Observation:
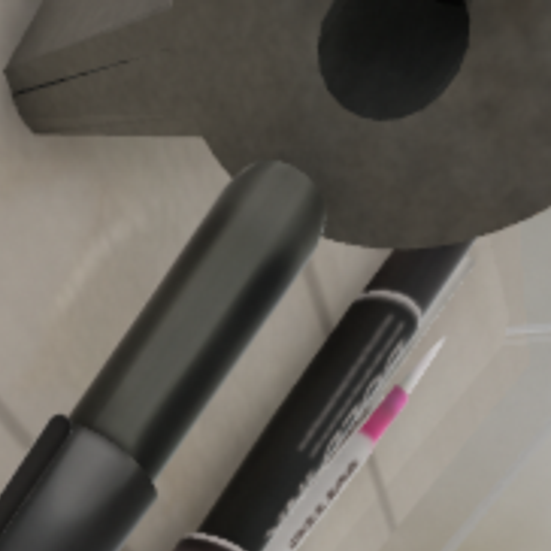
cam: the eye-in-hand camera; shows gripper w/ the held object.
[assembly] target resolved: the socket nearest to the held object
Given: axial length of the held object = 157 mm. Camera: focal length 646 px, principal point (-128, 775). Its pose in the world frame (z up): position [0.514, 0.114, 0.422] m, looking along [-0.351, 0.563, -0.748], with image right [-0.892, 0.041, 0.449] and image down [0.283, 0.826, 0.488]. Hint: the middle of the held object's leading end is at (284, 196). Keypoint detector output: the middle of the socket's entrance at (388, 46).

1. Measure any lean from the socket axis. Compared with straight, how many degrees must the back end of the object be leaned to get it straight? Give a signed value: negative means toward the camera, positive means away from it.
-5.0°

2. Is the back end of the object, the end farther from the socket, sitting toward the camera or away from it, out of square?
Away from it

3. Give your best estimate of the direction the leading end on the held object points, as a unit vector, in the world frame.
[-0.61, -0.79, 0.07]

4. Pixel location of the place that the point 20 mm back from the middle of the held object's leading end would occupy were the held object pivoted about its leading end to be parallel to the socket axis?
(170, 365)

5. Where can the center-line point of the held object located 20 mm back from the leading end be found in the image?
(165, 370)

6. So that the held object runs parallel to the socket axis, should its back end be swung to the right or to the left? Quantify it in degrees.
0.4 degrees right

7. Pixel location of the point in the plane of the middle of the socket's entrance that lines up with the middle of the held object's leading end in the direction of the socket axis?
(344, 109)

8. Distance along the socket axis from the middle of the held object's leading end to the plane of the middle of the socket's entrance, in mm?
10 mm

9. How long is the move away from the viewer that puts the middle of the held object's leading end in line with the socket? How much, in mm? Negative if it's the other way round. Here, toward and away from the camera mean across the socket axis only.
-7

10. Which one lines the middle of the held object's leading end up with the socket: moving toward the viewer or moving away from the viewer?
toward

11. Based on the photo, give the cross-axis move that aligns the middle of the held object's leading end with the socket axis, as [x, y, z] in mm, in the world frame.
[3.6, -3.0, 5.5]
